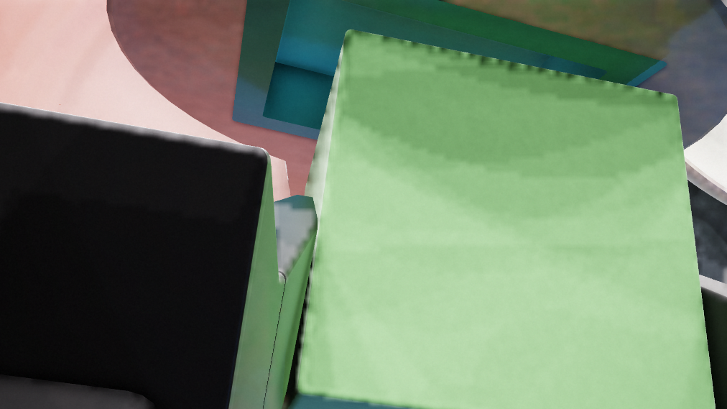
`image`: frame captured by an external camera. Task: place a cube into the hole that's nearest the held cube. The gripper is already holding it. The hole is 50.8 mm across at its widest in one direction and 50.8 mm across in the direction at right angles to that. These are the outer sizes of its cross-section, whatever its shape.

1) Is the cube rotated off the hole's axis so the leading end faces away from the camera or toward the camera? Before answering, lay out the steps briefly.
If it were straight, the cube would be seen about 68° from end-on
It's seen about 59° from end-on
Its back end leans 68 - 59 = 9° toward the camera, so its leading end points away from the camera
=> Away
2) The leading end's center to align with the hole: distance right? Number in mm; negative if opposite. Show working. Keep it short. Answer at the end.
Leading end at [462, 146], hole at [409, 97]
Gap along the axis ≈ 10.1 mm
Pushed straight in, it lands at [468, 93]
Its miss has a component of 58.8 px right
Scale that way ≈ 5.52 px/mm
Offset = 58.8 / 5.52 = 10.7 mm
=> -10.7
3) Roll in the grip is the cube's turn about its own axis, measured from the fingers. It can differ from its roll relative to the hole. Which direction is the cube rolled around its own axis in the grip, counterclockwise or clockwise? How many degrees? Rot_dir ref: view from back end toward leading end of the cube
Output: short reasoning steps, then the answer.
Across its leading end, its midline runs from [322, 120] to [596, 170]
Square in the fingers, that would run from [322, 120] to [596, 170]
So it's rolled about 0°
=> 0 deg
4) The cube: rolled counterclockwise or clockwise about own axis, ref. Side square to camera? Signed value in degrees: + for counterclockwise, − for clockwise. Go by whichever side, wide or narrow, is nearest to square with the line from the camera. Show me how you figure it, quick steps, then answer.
Across its leading end, its midline runs from [322, 120] to [596, 170]
Square to the camera, that would run from [322, 142] to [611, 149]
So it's rolled about 17° clockwise
=> -17
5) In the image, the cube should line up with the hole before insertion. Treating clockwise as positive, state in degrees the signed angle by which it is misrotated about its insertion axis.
-3°
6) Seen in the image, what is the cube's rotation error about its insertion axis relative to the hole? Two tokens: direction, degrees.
anticlockwise 3
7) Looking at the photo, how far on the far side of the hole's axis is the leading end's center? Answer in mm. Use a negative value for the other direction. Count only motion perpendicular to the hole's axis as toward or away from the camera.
-4.3
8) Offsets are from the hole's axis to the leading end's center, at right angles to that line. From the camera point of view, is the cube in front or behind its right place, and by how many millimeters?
In front, 4.3 mm
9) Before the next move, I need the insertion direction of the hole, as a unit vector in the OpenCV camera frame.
[0.15, -0.95, 0.28]
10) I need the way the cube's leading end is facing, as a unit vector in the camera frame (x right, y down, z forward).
[0.10, -0.90, 0.43]
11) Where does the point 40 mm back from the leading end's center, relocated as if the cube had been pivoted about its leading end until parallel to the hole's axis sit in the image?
[435, 380]
